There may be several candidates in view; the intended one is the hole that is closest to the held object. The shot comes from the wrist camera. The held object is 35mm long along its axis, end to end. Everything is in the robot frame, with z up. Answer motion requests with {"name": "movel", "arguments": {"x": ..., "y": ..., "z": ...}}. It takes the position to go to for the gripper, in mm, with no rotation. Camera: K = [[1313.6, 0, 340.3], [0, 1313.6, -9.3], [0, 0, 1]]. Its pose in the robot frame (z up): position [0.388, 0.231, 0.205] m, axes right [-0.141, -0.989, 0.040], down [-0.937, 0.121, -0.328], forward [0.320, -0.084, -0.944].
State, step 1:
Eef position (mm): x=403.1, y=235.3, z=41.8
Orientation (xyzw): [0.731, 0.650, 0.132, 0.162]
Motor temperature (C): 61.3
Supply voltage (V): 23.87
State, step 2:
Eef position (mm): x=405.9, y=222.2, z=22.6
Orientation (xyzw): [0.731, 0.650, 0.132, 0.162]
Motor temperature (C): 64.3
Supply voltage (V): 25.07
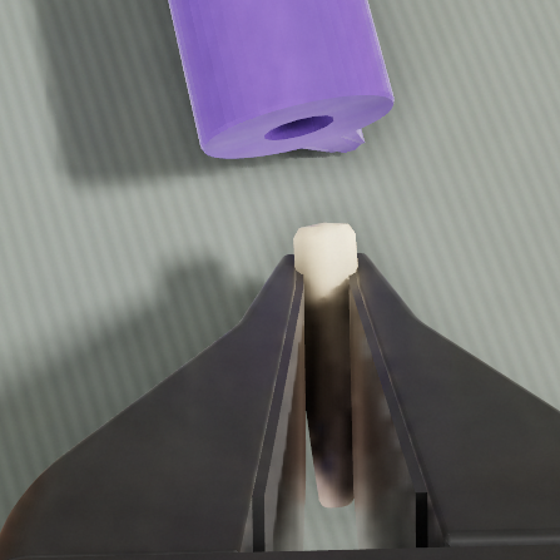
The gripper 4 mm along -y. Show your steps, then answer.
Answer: Now at x=405.9, y=222.2, z=22.6
Move by x=0.0, y=-4.0, z=0.0
x: 405.9 + 0.0 = 405.9
y: 222.2 - 4.0 = 218.2
z: 22.6 + 0.0 = 22.6
Final answer: {"name": "movel", "arguments": {"x": 405.9, "y": 218.2, "z": 22.6}}
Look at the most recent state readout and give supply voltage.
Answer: 25.07 V
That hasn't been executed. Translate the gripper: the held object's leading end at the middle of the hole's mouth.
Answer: {"name": "movel", "arguments": {"x": 419.0, "y": 223.7, "z": 22.1}}
